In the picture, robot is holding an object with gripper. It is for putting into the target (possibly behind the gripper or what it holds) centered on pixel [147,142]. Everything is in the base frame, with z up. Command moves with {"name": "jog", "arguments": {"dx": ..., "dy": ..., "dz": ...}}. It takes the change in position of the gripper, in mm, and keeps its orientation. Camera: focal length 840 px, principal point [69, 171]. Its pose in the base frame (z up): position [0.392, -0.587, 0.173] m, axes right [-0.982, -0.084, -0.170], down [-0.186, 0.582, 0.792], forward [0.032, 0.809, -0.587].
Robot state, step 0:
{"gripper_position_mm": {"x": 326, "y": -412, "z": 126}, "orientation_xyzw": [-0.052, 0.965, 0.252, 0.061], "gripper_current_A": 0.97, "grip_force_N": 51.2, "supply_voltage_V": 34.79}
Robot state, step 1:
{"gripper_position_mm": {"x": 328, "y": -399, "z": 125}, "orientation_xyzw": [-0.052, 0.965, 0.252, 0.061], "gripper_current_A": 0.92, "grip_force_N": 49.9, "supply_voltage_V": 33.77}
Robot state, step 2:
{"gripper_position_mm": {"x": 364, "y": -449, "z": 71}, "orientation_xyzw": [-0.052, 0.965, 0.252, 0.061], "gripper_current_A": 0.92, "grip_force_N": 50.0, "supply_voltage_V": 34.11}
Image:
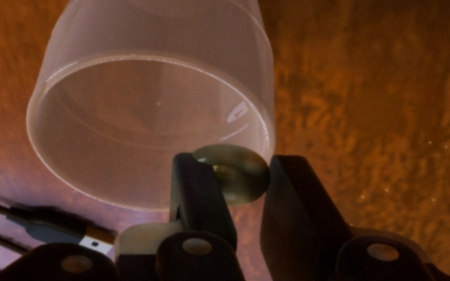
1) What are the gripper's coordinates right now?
{"x": 364, "y": -449, "z": 71}
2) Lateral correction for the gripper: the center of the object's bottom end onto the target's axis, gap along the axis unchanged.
{"name": "jog", "arguments": {"dx": 16, "dy": 2, "dz": 0}}
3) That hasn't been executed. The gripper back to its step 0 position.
{"name": "jog", "arguments": {"dx": -38, "dy": 37, "dz": 55}}
